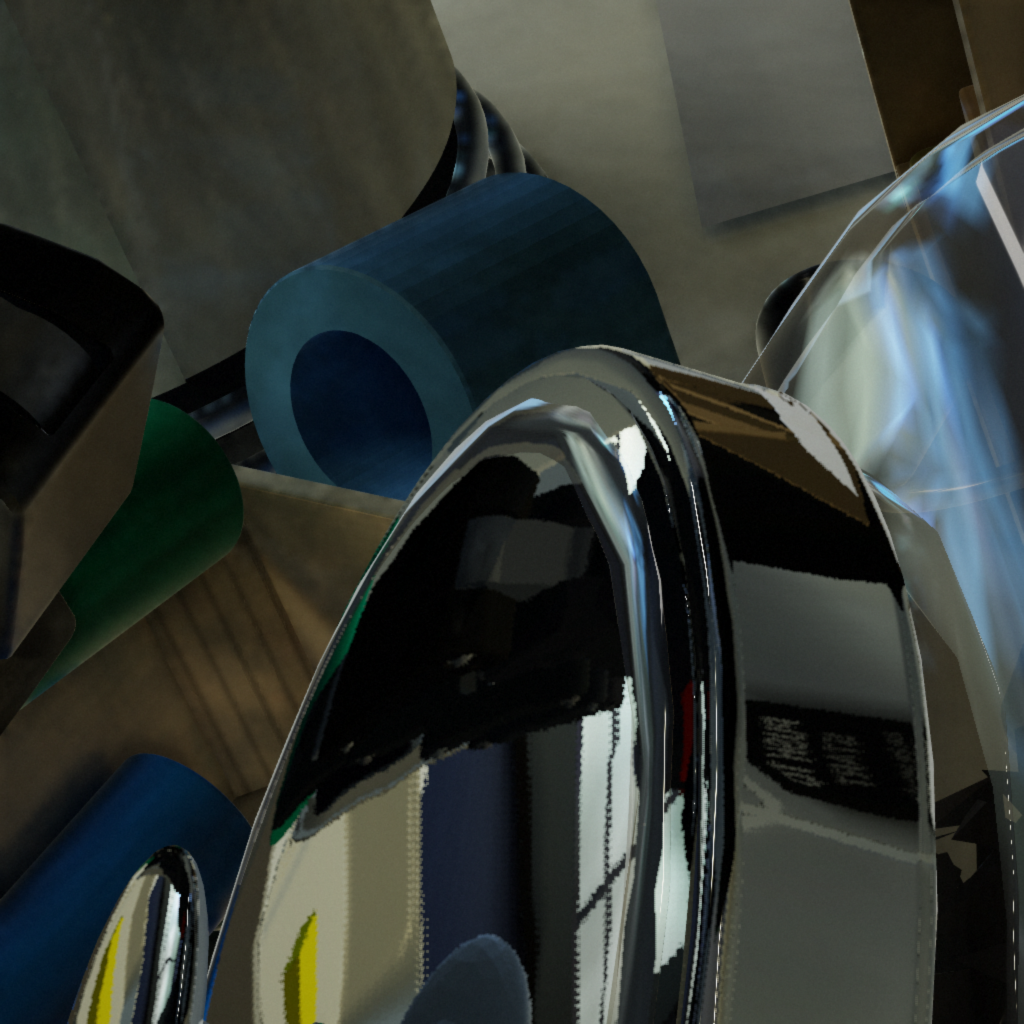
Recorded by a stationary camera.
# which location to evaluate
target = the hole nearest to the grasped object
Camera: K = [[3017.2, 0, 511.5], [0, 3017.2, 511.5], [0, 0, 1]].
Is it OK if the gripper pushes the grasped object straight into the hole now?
No. Tilt the grasped object's tail end 6° toward the top of the picture and 3° to the far side, pivoting on its leading end. Shift the grasped object 6 mm toward the bottom of the picture and 2 mm to the near side. Then slide it straight in.
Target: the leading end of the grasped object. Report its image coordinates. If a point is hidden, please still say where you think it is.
[173, 479]
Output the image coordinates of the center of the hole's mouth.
[360, 419]
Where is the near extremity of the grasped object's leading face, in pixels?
[225, 449]
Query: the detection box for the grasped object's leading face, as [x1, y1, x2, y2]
[102, 395, 246, 560]
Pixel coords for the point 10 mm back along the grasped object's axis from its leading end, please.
[130, 509]
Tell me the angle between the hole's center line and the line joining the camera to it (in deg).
49°
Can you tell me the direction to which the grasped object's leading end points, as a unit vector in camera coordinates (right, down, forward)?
[0.56, -0.46, 0.70]
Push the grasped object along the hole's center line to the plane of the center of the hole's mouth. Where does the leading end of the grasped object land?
[337, 391]
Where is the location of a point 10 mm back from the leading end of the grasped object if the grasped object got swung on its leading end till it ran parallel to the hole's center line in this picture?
[124, 505]
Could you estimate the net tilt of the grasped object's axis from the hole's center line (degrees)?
6°
